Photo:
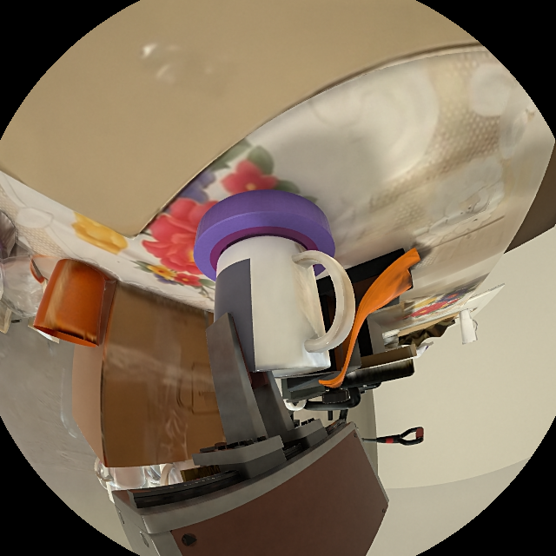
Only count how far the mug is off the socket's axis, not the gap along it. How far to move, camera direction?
3.8 mm away from the camera.
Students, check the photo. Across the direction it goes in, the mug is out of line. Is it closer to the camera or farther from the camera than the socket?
Closer
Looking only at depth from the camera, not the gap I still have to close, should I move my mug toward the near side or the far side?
Toward the far side.
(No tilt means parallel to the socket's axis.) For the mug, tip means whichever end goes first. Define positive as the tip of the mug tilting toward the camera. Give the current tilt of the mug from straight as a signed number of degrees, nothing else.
-2
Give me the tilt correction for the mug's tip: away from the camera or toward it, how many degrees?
Toward the camera, 2°
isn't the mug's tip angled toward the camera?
no
